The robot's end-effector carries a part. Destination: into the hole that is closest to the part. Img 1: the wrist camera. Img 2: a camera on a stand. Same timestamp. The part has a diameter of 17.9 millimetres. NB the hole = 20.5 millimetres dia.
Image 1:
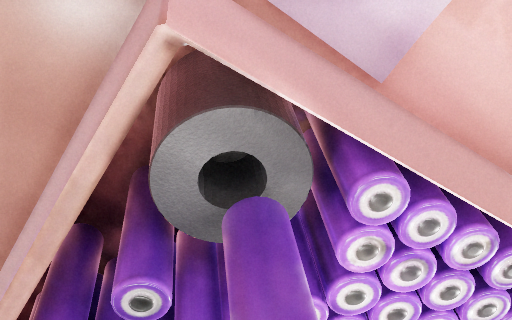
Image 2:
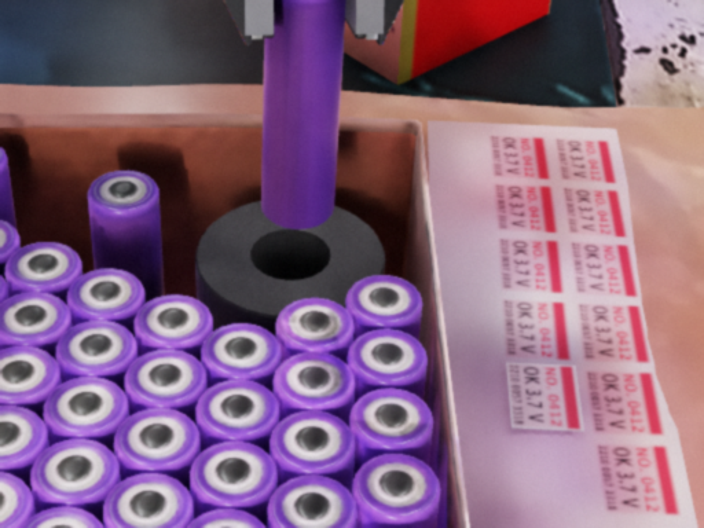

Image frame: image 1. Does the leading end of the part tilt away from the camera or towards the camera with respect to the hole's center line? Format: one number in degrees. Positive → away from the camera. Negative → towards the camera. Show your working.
Leading end at (255, 222)
30 mm back along its center line: (271, 307)
If it were straight, that would be at (271, 309)
The difference has a component of 1.7 px towards the camera
At about 3.16 px/mm, that's 1.7 / 3.16 = 0.5 mm
Its back end leans asin(0.5 / 30) = 1° that way, so its leading end points away from the camera
Answer: 1

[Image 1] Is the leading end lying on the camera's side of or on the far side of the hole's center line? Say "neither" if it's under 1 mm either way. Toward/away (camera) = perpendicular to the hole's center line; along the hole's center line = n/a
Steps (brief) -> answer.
Image 1: leading end at (255, 222), hole at (232, 181)
Image 2: leading end at (297, 209), hole at (290, 254)
Let g be the gap along the axis, d the offset away from image 1's camera, and s the offset to the right in image 1
s ≈ 4.4 mm
In image 1 it looks 11.6 mm out along the axis: 0.57 g + 0.82 d - 0.02 s = 11.6
In image 2 it looks 11.2 mm out along the axis: 0.77 g - 0.41 d - 0.48 s = 11.2
Solving: g = 18.2 mm, d = 1.6 mm
Answer: far side
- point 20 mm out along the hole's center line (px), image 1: (238, 223)
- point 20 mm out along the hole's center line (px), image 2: (291, 192)
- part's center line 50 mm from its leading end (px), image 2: (304, 32)
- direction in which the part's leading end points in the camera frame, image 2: [-0.06, 0.78, 0.63]
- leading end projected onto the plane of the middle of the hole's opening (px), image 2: (296, 265)
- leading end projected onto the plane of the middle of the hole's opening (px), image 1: (248, 183)
